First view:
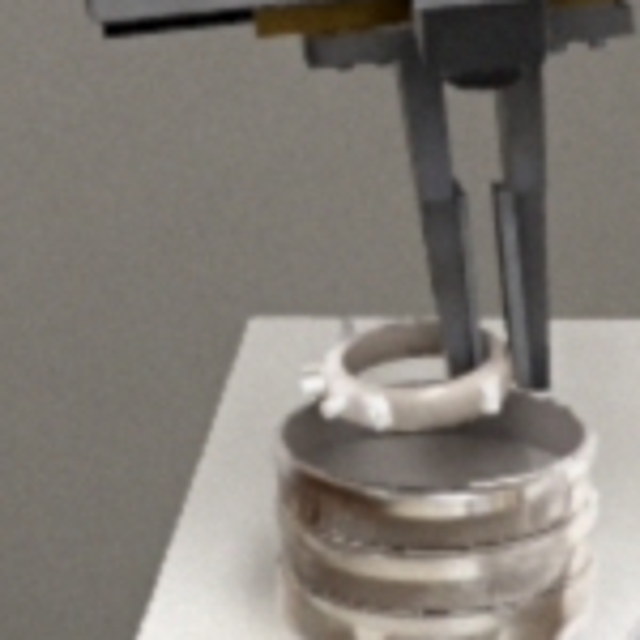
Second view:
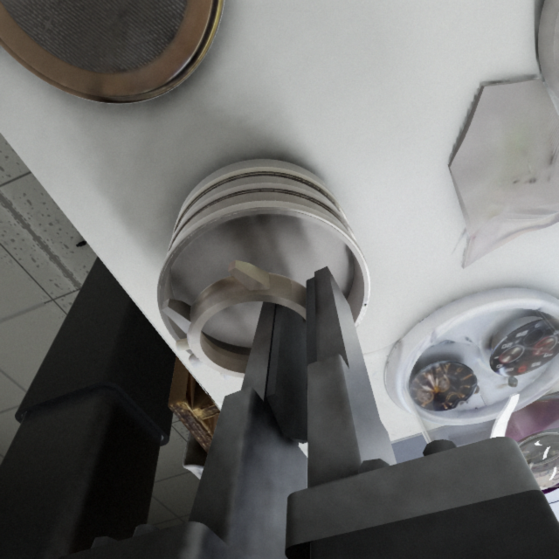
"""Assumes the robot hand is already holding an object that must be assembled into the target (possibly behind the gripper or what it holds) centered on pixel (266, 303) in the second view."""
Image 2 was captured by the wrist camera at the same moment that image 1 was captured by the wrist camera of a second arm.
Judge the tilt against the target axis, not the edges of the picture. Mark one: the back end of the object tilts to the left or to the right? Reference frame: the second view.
left

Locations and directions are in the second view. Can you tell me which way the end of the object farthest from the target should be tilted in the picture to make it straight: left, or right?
Right

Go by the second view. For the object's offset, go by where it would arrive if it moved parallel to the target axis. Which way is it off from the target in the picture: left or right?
Left

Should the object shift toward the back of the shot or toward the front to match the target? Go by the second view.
Toward the back

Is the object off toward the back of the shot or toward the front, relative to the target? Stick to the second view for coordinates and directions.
Toward the front

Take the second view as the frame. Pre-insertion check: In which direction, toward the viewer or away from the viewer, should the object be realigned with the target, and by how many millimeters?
Away from the viewer, 1 mm

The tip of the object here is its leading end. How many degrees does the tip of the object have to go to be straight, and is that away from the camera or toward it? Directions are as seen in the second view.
6.5°, away from the camera
